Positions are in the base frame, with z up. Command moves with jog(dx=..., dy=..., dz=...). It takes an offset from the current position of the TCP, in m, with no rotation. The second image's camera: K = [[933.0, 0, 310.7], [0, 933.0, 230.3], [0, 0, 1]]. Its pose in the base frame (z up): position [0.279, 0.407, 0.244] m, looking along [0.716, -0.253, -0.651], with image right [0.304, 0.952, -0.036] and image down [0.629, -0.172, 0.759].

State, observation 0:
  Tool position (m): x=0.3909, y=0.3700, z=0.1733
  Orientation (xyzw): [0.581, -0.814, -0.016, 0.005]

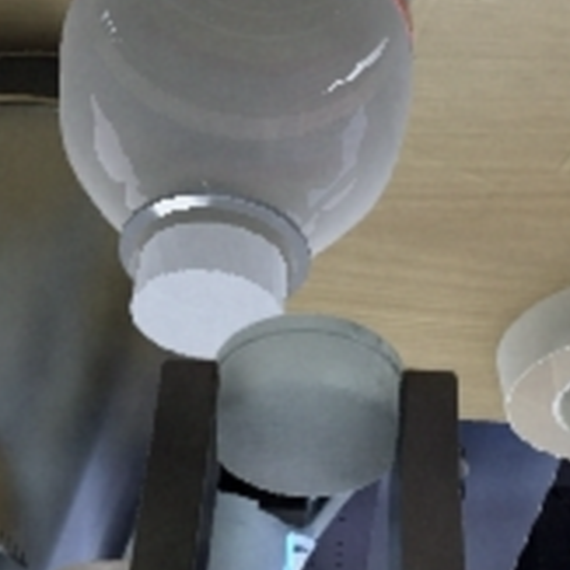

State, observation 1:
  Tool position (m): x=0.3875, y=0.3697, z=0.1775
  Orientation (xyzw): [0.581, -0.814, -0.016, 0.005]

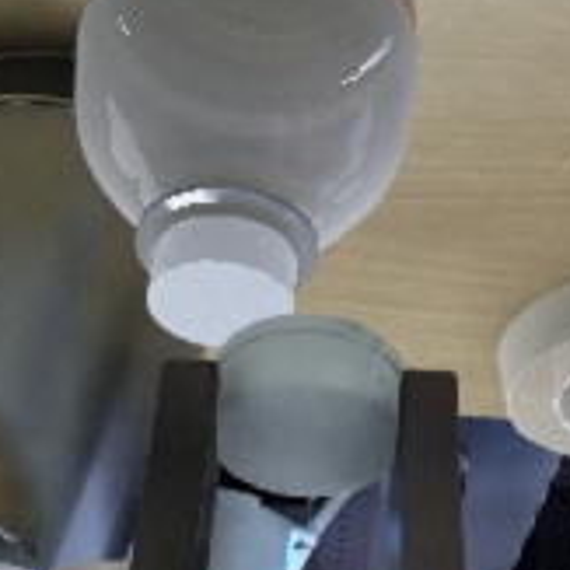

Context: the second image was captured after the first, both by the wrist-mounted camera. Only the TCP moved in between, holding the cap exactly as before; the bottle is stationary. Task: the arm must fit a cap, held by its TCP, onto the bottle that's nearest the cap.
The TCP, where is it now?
x=0.3875, y=0.3697, z=0.1775
